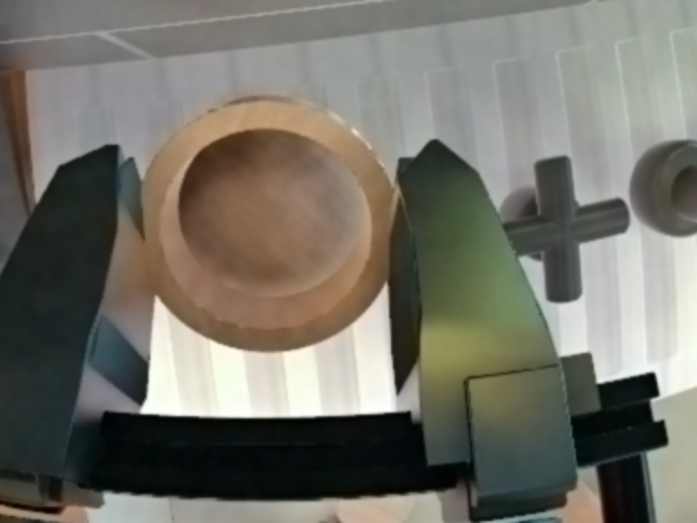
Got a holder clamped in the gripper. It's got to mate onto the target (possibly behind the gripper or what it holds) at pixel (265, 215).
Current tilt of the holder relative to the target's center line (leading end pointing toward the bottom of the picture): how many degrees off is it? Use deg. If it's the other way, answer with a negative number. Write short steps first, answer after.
Leading end at (270, 210)
10 mm back along its center line: (267, 224)
If it were straight, that would be at (267, 218)
The difference has a component of 6.1 px toward the bottom of the picture
At about 6.09 px/mm, that's 6.1 / 6.09 = 1.0 mm
Its rear end leans asin(1.0 / 10) = 6° that way, so its leading end points toward the top of the picture
Final answer: -6
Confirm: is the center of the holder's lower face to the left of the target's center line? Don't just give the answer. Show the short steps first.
Leading end at (270, 210), target at (265, 215)
Gap along the axis ≈ 4.7 mm
Pushed straight on, it lands at (271, 207)
Its miss has a component of 5.9 px to the right
Scale that way ≈ 5.56 px/mm
Offset = 5.9 / 5.56 = 1.1 mm
Final answer: No
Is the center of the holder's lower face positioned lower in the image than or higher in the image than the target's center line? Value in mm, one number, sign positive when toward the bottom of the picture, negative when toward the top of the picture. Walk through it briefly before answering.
Leading end at (270, 210), target at (265, 215)
Gap along the axis ≈ 4.7 mm
Pushed straight on, it lands at (271, 207)
Its miss has a component of 8.1 px toward the top of the picture
Scale that way ≈ 5.4 px/mm
Offset = 8.1 / 5.4 = 1.5 mm
Final answer: -1.5
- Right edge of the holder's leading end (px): (387, 209)
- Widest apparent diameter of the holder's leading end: 234 px
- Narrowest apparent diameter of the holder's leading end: 223 px
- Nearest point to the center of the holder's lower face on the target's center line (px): (263, 219)
